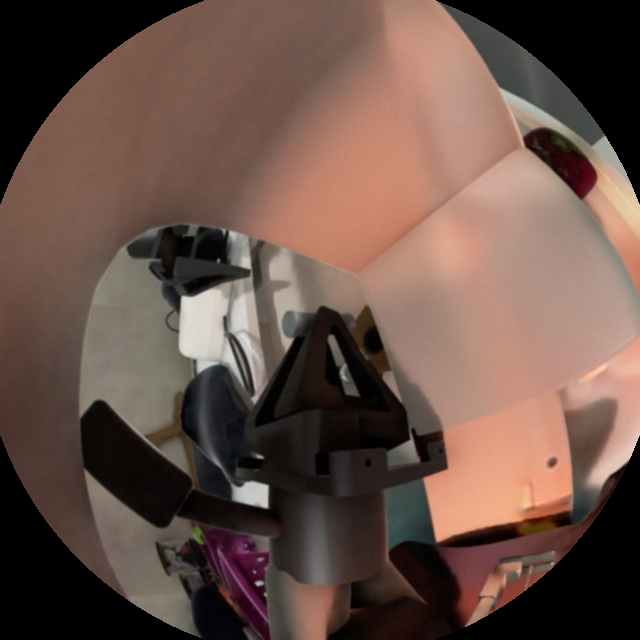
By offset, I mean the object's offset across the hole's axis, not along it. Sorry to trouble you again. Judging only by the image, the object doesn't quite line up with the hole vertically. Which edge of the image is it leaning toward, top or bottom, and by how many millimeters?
Top, 10.6 mm

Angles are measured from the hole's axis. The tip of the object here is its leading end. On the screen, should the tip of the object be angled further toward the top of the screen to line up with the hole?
No

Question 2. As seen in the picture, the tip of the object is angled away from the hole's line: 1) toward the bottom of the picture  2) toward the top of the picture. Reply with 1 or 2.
2

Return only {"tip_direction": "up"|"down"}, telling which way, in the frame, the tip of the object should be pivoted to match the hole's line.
{"tip_direction": "down"}

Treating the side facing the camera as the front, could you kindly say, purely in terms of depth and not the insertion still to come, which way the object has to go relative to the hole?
Toward the front

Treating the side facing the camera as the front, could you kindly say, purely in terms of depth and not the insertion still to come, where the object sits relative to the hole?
Behind it

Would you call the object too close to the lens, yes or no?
No
